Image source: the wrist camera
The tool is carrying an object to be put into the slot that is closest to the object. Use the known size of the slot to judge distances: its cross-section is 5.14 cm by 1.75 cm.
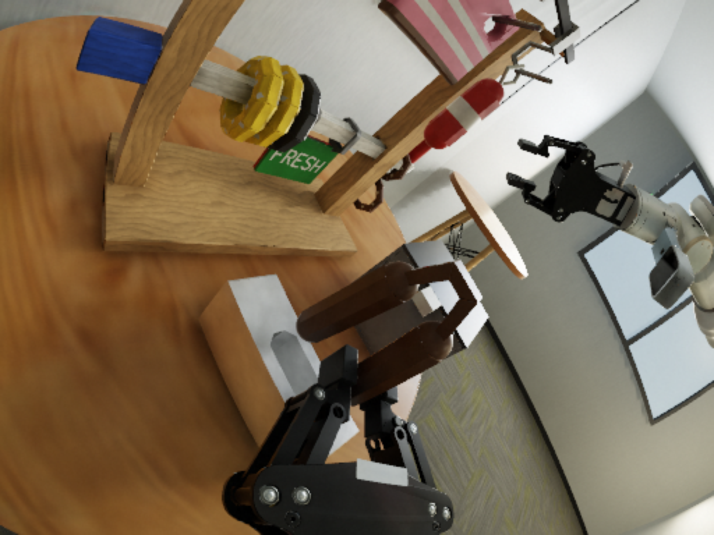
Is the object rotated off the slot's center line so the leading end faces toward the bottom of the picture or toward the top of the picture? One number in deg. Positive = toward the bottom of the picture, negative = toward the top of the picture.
-1
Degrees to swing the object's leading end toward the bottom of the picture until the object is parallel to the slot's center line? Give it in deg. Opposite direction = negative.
1
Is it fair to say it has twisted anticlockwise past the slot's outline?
Yes
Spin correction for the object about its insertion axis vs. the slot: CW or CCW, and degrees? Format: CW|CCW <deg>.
CW 2
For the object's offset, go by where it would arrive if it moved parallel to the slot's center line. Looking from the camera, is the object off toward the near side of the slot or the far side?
Far side
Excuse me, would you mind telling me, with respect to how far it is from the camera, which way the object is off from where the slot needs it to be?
Too far from the camera
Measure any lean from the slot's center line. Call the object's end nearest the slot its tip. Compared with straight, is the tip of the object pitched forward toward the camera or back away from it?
The tip is pitched forward toward the camera.
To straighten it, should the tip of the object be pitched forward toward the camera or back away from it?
The tip should be pitched back away from the camera.
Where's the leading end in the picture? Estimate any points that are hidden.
[319, 363]
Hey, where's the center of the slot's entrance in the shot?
[303, 379]
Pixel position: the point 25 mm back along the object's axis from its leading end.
[355, 344]
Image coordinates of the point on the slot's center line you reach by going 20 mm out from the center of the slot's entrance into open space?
[329, 365]
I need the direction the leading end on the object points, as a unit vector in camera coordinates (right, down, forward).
[-0.70, 0.51, 0.50]
